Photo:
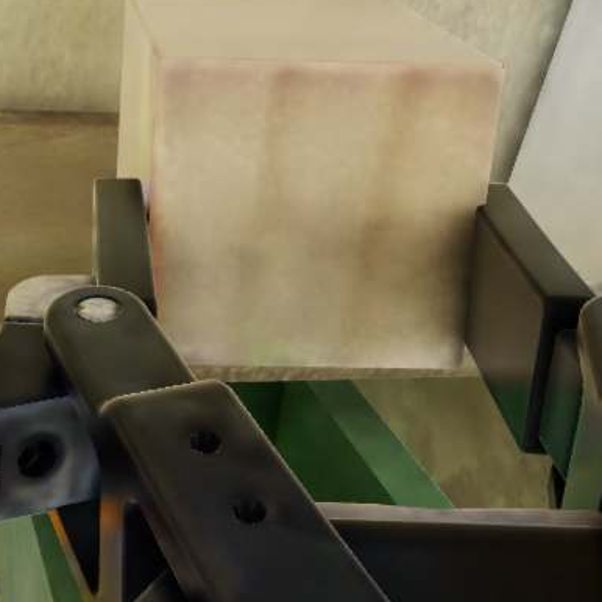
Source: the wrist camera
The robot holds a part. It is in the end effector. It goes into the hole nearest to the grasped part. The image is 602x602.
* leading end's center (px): (266, 290)
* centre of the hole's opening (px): (215, 442)
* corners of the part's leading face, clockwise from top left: (113, 227), (362, 233), (463, 371), (139, 366)
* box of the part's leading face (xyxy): [113, 227, 463, 371]
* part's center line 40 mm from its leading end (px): (287, 59)
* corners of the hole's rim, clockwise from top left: (47, 365), (288, 358), (421, 537), (115, 558)
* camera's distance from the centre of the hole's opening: 20.2 cm
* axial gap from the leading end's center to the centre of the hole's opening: 28 mm
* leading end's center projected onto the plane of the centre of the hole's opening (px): (244, 433)
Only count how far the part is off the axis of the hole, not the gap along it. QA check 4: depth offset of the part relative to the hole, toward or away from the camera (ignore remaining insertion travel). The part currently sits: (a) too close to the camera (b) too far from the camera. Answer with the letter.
b
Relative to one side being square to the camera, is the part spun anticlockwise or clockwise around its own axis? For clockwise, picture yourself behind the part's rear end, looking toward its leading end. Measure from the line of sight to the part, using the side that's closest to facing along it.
anticlockwise
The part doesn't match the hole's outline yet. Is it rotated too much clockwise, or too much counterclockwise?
It's rotated too much clockwise.
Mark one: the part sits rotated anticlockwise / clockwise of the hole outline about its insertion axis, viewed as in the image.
clockwise
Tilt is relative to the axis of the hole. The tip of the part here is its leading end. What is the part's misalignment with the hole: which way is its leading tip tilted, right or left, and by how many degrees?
Right, 3 degrees
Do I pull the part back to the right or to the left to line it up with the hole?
left
